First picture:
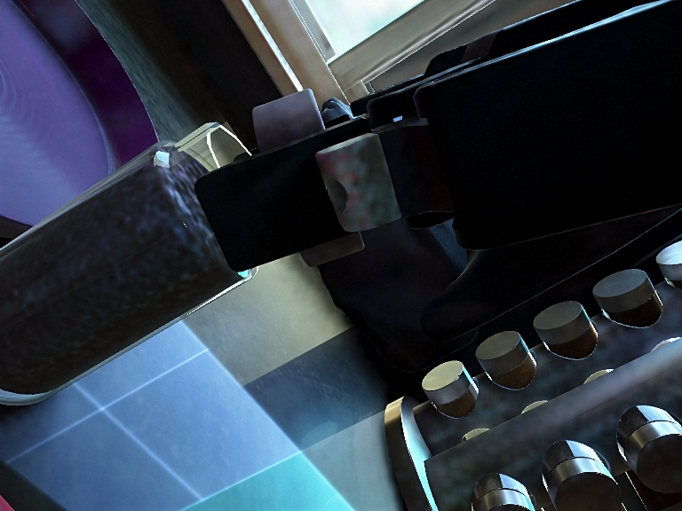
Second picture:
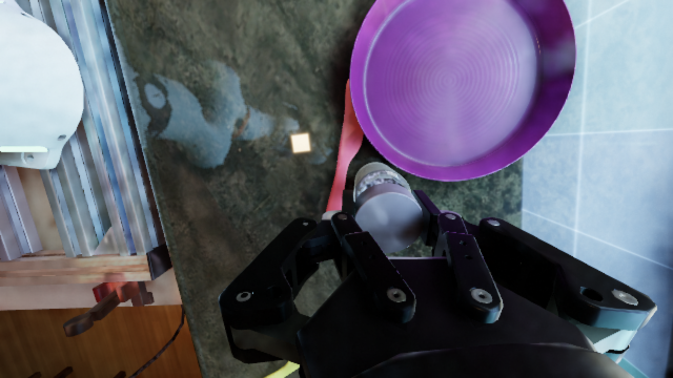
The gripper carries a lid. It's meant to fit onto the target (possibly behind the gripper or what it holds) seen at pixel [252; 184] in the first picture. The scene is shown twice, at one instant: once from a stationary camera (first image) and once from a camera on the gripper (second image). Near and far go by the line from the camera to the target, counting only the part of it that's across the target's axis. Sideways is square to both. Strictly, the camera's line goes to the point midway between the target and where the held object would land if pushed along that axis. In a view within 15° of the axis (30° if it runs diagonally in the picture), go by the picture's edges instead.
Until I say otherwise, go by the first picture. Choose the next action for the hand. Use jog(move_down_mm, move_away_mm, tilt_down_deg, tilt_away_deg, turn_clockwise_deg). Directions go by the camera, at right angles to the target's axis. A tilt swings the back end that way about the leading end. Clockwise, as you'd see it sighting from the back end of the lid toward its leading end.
jog(-5.4, -0.2, -13, -5, 0)
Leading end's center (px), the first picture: (284, 189)
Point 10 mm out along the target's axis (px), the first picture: (284, 164)
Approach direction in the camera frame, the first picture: [-0.85, 0.49, 0.19]
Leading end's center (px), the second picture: (384, 212)
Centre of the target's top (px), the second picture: (383, 202)
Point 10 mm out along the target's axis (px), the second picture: (385, 206)
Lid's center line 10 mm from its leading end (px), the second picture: (387, 220)
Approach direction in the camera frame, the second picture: [0.09, -0.18, 0.98]
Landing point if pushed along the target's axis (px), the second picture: (383, 210)
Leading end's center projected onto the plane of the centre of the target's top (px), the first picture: (264, 201)
